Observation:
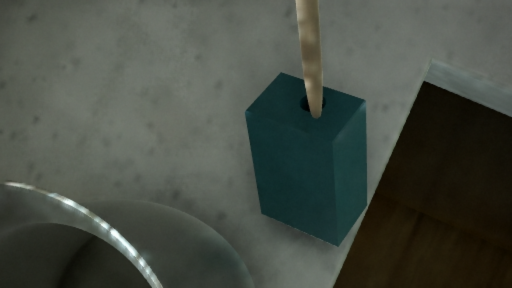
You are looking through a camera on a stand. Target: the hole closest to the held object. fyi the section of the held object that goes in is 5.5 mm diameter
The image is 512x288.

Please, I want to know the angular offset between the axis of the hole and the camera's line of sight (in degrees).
48.4°
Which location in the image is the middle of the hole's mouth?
[312, 102]
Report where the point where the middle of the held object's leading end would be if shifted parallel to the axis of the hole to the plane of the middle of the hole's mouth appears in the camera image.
[316, 122]
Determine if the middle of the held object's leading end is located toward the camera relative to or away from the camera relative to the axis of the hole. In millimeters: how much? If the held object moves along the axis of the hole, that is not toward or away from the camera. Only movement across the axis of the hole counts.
toward, 8.5 mm
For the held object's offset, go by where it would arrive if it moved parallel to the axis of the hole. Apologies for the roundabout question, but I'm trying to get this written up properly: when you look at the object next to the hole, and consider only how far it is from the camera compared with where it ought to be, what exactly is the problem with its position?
It's too close to the camera
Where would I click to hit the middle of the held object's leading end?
[316, 116]
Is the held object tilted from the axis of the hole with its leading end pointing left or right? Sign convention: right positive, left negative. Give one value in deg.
0.3
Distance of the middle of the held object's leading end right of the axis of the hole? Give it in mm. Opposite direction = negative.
0.8
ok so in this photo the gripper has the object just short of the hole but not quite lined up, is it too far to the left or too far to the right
too far to the right
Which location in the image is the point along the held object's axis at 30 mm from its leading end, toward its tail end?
[309, 30]
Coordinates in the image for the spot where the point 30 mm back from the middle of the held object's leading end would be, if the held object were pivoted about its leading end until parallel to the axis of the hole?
[310, 31]
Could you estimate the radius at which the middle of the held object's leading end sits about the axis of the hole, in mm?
8.6 mm
